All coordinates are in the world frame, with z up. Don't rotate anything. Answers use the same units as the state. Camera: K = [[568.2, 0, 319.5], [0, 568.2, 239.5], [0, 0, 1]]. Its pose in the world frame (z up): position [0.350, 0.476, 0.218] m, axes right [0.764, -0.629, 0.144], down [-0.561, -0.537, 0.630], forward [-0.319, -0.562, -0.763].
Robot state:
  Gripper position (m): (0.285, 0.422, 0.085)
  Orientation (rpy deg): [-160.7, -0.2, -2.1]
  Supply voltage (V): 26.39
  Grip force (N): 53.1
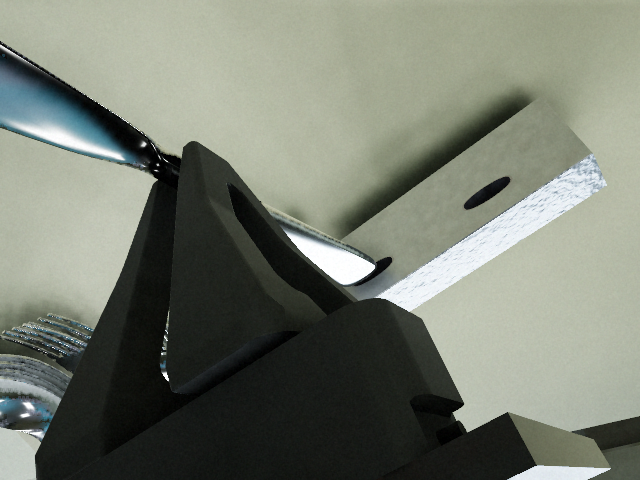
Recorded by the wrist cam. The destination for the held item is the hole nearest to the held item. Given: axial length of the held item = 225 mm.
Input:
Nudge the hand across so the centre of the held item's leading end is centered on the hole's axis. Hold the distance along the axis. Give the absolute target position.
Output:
(0.289, 0.422, 0.085)
